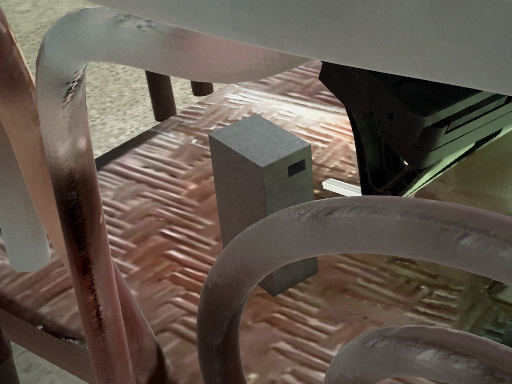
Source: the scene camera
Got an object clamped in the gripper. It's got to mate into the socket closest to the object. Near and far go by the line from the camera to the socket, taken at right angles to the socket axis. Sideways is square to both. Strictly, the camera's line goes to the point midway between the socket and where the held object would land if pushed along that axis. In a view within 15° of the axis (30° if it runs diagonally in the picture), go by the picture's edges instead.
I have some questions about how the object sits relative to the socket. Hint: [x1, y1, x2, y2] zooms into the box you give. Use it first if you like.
[270, 130, 370, 230]
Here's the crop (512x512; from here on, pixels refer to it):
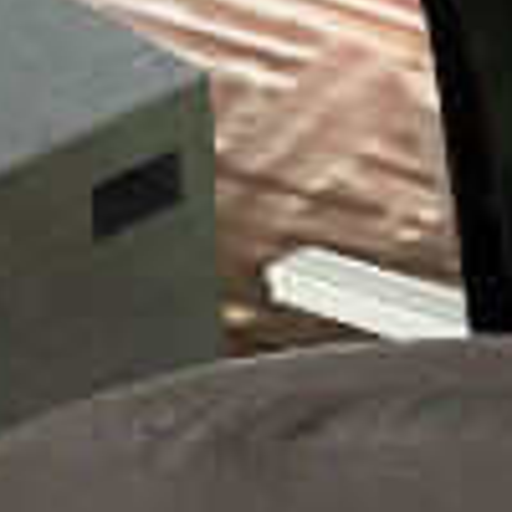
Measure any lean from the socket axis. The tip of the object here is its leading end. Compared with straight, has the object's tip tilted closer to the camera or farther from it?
Farther from the camera.
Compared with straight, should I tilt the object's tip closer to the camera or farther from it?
Closer to the camera.
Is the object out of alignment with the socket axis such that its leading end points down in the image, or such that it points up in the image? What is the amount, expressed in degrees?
down, 8.5°
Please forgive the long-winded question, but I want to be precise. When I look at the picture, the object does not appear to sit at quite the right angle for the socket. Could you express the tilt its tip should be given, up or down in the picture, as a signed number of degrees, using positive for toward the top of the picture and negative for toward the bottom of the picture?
+8.5°
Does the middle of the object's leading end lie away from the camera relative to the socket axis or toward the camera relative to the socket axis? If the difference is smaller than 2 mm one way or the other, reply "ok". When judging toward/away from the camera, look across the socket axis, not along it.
away
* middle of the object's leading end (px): (288, 271)
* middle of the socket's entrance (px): (137, 194)
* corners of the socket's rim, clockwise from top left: (90, 188), (180, 145), (183, 200), (94, 243)
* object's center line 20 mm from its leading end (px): (432, 318)
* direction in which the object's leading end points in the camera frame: [-0.58, -0.22, 0.78]
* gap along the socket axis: 17.7 mm
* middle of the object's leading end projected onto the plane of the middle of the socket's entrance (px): (166, 199)
